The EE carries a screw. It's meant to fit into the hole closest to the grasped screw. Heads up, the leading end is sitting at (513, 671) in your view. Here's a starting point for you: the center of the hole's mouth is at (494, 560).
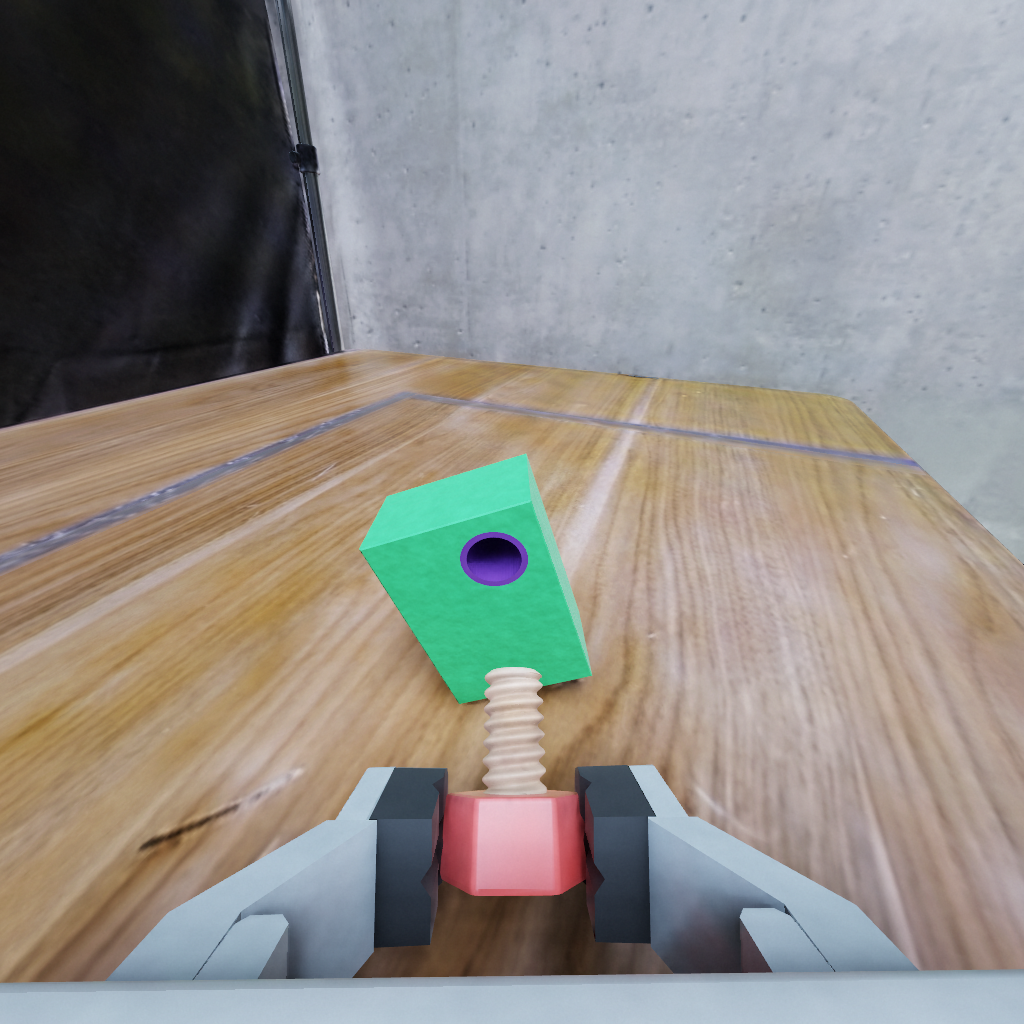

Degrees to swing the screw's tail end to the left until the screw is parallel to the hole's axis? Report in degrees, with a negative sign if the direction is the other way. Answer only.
0

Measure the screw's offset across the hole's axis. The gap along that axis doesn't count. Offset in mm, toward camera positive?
-8 mm

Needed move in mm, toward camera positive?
8 mm

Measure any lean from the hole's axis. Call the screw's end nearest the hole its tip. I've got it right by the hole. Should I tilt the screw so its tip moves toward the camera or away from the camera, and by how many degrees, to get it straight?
Tip away from the camera, 27°

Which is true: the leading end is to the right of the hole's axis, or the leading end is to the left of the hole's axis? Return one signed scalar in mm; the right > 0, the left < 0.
5
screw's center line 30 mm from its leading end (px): (514, 852)
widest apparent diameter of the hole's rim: 55 px
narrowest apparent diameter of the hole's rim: 44 px
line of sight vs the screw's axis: 80°
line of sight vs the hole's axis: 38°
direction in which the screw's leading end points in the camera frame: [0.00, -0.85, 0.53]
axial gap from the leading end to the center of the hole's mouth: 29 mm
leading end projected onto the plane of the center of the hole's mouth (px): (512, 583)
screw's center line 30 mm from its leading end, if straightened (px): (515, 840)
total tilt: 27°
